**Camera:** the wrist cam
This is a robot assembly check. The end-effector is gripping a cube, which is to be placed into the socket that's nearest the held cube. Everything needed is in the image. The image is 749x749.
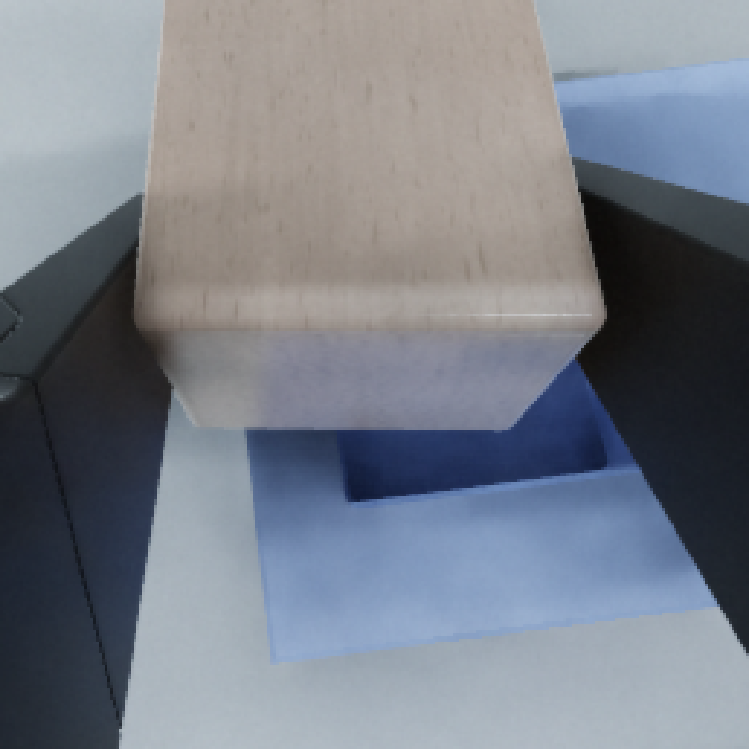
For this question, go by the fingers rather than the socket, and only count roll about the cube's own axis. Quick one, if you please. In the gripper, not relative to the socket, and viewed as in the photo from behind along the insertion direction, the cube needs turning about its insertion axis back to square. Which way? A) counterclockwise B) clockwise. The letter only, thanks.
A

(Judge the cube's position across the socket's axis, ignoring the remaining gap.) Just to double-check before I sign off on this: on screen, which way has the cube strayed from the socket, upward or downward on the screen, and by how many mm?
Upward, 4.8 mm

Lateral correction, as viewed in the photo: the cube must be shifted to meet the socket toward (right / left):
Right

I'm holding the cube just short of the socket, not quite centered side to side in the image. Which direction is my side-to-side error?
Leftward.

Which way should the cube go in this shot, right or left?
It should go right.

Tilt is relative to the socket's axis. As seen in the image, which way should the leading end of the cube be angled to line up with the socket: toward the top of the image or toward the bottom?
top

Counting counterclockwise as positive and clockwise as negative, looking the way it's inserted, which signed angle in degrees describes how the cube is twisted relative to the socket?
-8°
